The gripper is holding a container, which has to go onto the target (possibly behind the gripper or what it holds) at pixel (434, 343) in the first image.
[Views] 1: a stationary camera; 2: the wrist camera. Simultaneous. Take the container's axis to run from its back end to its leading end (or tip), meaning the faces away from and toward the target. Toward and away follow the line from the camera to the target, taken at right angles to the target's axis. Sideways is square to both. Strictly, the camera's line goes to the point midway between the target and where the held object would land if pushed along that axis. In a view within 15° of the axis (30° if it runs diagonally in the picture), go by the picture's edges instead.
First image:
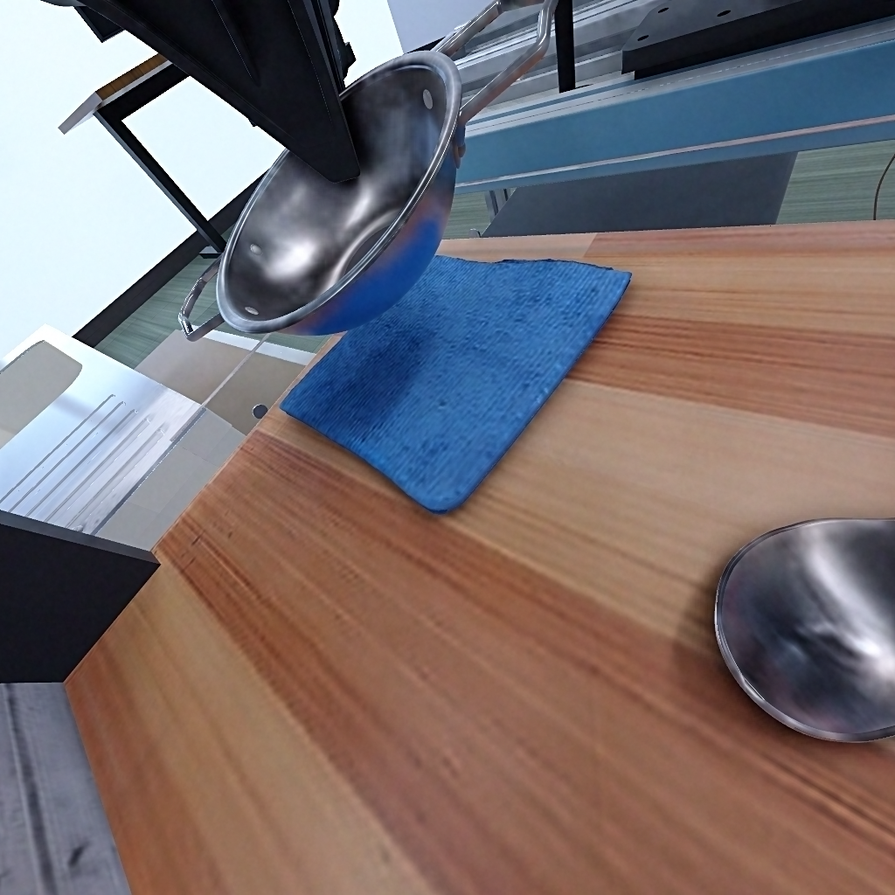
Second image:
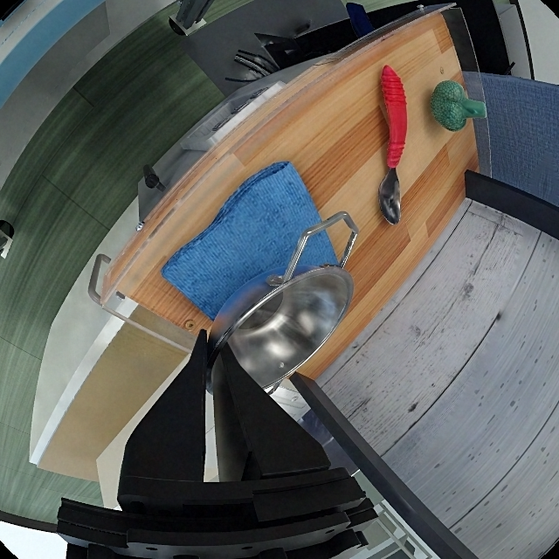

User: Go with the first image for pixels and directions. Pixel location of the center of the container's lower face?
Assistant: x=378, y=264

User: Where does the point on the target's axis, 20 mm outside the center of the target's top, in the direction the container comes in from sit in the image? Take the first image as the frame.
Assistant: x=413, y=300

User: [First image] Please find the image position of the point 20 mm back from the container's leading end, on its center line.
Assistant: x=338, y=218

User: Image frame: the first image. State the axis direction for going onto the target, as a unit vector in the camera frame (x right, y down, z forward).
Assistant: [0.34, 0.51, 0.79]

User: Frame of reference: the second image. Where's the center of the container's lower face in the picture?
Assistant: x=258, y=307

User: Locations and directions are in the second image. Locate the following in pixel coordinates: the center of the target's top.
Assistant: x=268, y=271

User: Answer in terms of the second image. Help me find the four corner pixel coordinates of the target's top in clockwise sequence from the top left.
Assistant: x=154, y=274, x=290, y=158, x=346, y=269, x=253, y=353

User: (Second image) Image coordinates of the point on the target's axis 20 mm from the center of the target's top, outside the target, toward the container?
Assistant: x=283, y=285

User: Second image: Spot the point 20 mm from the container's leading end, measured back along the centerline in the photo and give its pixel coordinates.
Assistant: x=277, y=331

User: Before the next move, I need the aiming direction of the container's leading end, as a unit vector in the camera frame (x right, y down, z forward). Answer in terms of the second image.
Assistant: [-0.57, -0.60, 0.56]

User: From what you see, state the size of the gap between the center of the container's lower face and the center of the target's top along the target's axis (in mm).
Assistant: 27

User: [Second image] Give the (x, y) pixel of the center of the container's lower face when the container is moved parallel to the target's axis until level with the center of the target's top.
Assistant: x=240, y=285

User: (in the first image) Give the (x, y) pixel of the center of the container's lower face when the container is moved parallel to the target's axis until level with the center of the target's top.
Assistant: x=410, y=322

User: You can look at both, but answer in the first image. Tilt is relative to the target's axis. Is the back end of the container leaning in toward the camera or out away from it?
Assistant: toward

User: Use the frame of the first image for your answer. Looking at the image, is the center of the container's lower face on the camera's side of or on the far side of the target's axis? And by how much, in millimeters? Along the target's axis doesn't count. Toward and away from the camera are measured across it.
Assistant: 21 mm to the far side

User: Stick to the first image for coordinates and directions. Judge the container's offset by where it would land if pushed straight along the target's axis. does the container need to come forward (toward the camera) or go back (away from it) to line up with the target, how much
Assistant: forward, 21 mm
